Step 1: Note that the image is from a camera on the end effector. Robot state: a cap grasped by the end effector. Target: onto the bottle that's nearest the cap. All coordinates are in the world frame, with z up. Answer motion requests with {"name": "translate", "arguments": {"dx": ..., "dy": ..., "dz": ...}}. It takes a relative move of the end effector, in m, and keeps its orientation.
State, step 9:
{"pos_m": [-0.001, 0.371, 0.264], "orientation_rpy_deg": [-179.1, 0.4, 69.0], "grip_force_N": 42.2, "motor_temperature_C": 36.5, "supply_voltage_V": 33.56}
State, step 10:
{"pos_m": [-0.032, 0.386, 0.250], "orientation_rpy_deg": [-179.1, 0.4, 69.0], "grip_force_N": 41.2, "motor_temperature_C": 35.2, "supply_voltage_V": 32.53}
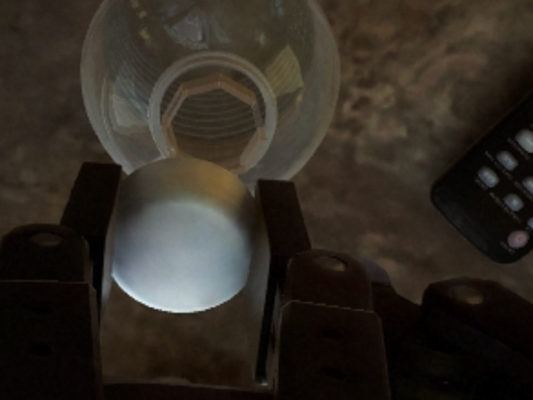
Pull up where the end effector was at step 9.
[-0.001, 0.371, 0.264]
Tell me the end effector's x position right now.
-0.032
